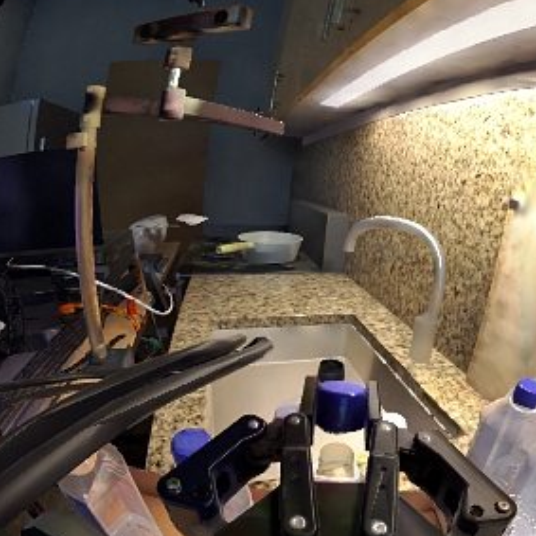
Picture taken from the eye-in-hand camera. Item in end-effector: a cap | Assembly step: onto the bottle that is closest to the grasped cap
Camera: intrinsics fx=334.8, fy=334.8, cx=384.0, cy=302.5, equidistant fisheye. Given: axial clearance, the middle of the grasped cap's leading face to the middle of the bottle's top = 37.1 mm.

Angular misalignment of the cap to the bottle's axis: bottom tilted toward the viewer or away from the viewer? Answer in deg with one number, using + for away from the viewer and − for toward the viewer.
-19.5
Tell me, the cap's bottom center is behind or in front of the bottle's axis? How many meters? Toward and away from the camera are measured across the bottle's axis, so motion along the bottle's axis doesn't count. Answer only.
in front, 0.0115 m
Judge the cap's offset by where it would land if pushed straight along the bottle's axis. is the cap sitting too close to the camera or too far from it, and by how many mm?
too close to the camera, 11.5 mm
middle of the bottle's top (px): [336, 453]
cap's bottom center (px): [339, 423]
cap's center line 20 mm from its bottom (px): [342, 389]
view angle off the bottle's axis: 44.3°
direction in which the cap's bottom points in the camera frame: [-0.11, 0.99, -0.01]
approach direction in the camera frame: [-0.14, 0.94, 0.33]
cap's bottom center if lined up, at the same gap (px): [340, 410]
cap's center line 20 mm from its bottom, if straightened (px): [341, 394]
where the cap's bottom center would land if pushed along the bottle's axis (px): [335, 466]
